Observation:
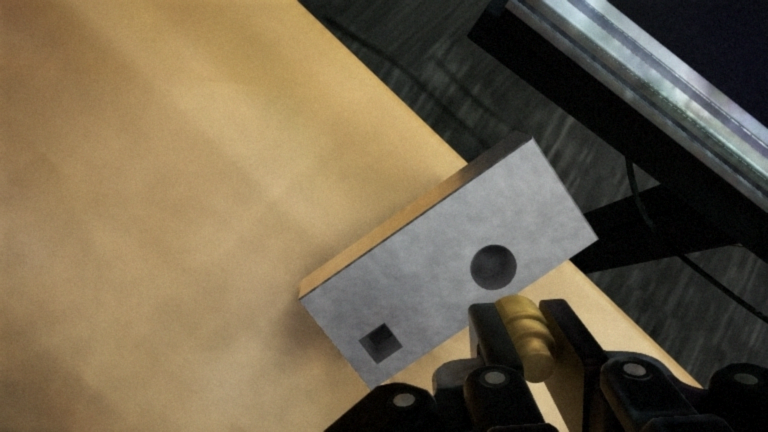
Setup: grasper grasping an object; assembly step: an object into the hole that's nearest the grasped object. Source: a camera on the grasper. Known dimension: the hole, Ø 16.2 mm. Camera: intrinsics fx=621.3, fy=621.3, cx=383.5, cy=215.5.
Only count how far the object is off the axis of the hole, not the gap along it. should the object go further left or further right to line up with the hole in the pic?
further right

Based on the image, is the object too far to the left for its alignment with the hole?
Yes

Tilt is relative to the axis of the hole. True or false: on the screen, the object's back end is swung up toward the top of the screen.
False

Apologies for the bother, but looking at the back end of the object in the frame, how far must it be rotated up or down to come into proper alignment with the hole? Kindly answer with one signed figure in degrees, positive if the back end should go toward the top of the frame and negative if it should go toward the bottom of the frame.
+4°
